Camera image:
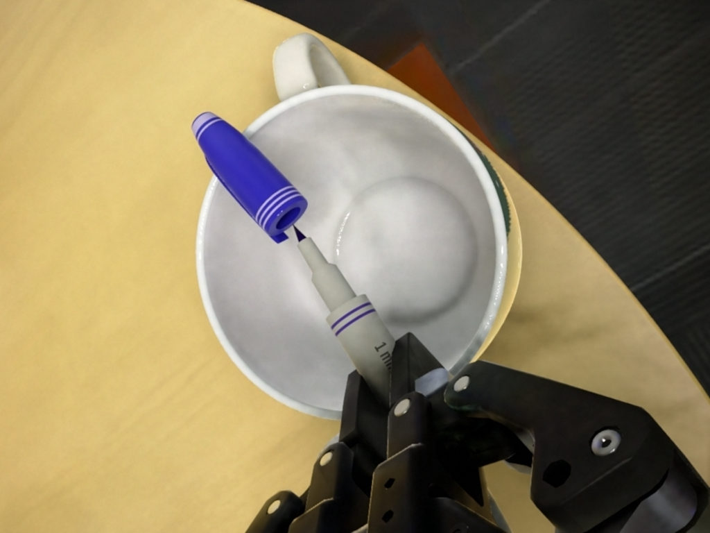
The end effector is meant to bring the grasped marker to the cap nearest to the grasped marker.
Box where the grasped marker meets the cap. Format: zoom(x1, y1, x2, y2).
zoom(250, 190, 350, 290)
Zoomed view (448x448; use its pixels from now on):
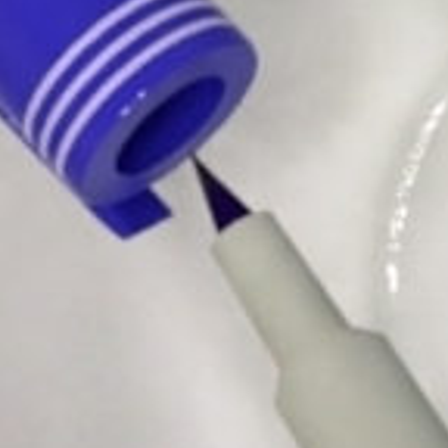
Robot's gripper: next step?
Swing the grasped marker's tail end 9 deg to the right, pivoting on its leading end. Then guide it straight in.
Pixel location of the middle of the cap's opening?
(170, 125)
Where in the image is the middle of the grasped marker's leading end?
(187, 148)
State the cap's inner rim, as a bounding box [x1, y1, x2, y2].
[115, 75, 225, 175]
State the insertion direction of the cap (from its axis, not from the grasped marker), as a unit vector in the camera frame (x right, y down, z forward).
[-0.66, -0.72, 0.21]
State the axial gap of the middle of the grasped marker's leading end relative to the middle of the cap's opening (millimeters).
3 mm
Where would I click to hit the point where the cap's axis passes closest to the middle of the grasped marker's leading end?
(193, 151)
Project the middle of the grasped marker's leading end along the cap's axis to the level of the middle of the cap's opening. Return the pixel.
(164, 122)
